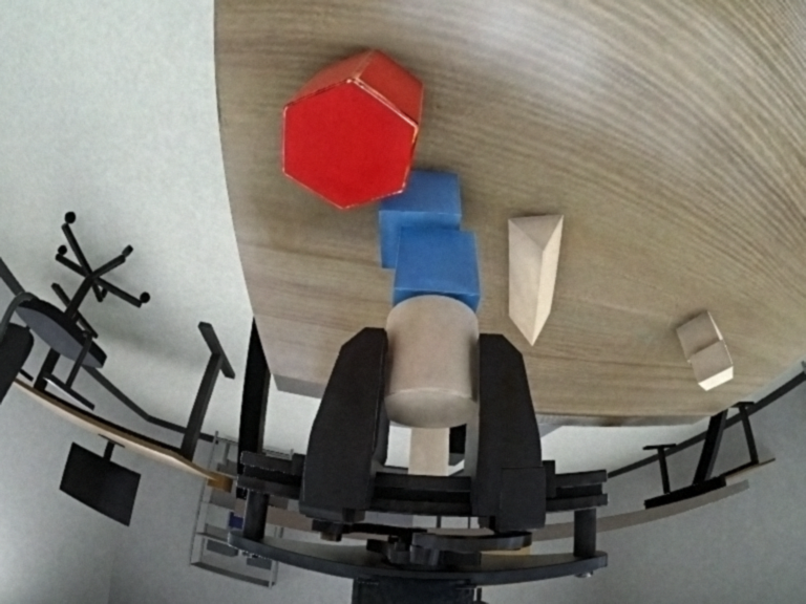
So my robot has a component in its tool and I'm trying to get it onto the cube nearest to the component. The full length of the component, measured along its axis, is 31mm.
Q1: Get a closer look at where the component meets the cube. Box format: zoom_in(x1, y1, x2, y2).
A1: zoom_in(300, 230, 550, 480)
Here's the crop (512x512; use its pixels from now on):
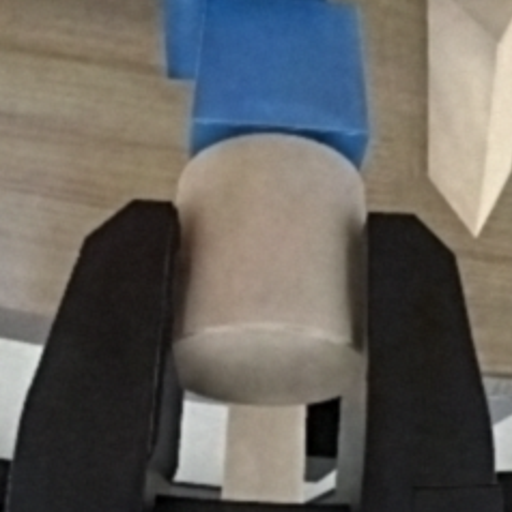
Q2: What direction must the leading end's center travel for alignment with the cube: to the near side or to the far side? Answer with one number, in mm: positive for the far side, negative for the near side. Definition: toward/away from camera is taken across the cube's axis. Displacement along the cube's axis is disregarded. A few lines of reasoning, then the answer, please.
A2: Leading end at (271, 191), cube at (272, 182)
Gap along the axis ≈ 3.1 mm
Pushed straight on, it lands at (271, 175)
Its miss has a component of 7.2 px to the near side
Scale that way ≈ 3.6 px/mm
Offset = 7.2 / 3.6 = 2.0 mm
Final answer: 2.0
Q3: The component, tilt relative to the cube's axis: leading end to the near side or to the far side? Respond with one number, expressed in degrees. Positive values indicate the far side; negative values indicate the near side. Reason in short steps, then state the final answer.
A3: Leading end at (271, 191)
30 mm back along its center line: (263, 368)
If it were straight, that would be at (264, 371)
The difference has a component of 2.5 px to the near side
At about 2.51 px/mm, that's 2.5 / 2.51 = 1.0 mm
Its tail end leans asin(1.0 / 30) = 2° that way, so its leading end points to the far side
Final answer: 2
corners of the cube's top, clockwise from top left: (188, 119), (373, 133), (340, 233), (188, 222)
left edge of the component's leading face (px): (179, 188)
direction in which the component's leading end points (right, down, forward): [0.08, -0.77, 0.64]
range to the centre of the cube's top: 11.6 cm
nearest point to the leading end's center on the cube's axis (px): (272, 198)
